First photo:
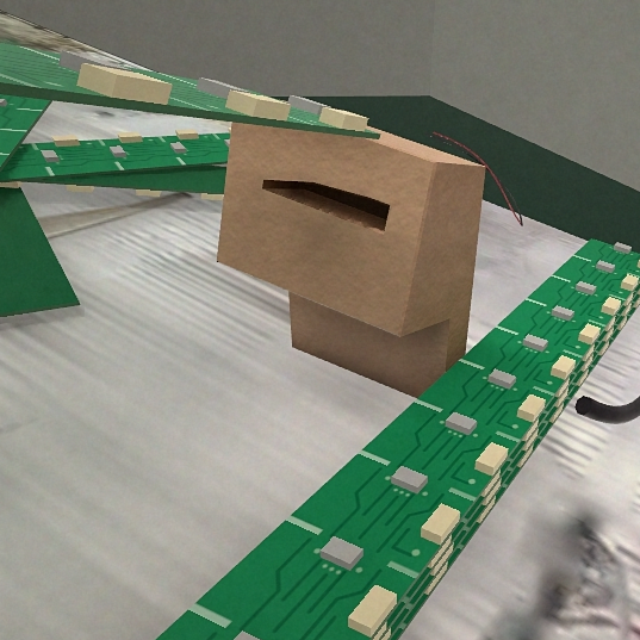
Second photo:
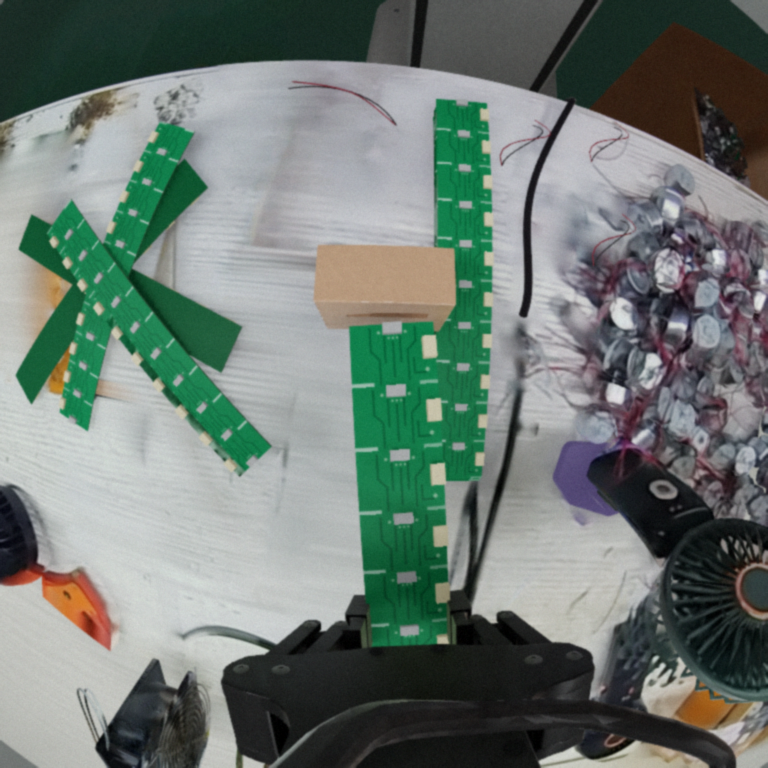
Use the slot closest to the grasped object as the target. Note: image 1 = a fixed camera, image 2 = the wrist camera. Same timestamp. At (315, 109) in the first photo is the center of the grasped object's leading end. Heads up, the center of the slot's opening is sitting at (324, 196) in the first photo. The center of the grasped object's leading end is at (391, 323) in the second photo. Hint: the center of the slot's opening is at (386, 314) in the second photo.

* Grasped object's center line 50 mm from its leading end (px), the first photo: (76, 67)
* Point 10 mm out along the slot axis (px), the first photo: (292, 196)
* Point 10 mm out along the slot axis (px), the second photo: (386, 338)
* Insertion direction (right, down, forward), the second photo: [0.02, -0.99, 0.11]
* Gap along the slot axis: 8.6 mm
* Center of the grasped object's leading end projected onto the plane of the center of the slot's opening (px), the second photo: (391, 300)
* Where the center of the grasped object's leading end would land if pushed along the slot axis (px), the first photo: (342, 114)
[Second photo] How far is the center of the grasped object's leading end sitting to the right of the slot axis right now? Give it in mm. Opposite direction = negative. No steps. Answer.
1.7
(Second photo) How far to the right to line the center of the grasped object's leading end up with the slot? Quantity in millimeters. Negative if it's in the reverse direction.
-1.7
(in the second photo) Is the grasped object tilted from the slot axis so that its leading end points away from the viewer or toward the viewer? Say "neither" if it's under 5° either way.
neither
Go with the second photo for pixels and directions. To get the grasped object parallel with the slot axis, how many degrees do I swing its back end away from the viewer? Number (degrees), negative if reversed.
0
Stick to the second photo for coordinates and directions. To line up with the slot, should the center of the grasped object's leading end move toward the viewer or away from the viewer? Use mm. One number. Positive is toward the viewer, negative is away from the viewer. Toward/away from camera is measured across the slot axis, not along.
-18.9
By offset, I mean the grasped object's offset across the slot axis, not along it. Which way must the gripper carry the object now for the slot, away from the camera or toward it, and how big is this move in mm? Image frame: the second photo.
Away from the camera, 18.9 mm.
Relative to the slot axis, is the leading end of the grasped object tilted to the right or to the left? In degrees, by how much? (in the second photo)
Left, 5°
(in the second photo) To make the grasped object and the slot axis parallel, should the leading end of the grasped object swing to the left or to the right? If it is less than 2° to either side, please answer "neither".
Right
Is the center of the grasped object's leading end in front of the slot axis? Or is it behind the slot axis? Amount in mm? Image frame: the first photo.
In front, 5.5 mm
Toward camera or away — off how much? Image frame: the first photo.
5.5 mm toward the camera.
